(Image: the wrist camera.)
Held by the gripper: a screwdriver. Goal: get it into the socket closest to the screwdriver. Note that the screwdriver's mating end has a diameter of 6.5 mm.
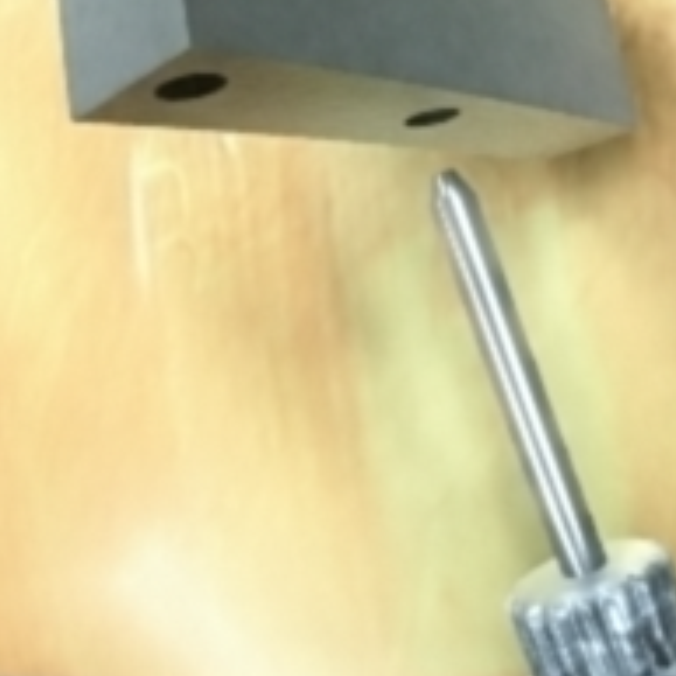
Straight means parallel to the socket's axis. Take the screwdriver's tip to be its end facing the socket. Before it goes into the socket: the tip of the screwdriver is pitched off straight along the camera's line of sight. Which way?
Toward the lens
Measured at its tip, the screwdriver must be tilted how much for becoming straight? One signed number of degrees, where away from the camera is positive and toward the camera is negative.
+5°
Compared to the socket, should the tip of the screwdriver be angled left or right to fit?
Right.
